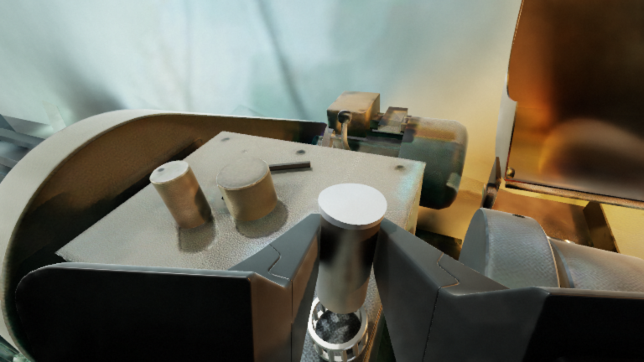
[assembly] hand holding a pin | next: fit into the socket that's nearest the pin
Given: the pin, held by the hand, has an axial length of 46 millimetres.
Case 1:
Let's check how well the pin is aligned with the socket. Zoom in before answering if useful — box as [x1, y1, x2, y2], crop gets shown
[190, 102, 450, 362]
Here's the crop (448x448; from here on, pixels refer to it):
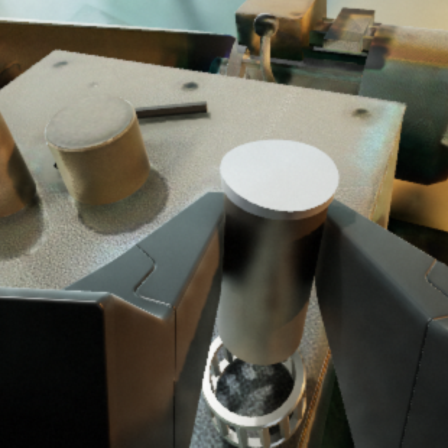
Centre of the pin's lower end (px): (259,327)
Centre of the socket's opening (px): (251,370)
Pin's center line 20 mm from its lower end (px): (267,267)
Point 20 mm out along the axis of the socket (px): (244,324)
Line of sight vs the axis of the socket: 26 deg
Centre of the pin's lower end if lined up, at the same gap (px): (249,354)
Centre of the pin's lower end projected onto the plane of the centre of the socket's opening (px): (261,343)
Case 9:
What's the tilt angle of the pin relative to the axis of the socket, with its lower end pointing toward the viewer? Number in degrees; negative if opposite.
5
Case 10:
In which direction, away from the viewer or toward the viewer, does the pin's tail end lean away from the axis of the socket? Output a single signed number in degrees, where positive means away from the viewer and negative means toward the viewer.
5
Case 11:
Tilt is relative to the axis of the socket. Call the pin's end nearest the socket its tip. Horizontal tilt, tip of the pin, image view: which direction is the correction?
Right
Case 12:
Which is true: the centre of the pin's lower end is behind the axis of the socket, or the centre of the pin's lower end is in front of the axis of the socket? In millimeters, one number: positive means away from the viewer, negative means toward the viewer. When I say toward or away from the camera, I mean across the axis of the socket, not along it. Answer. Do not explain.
6.1
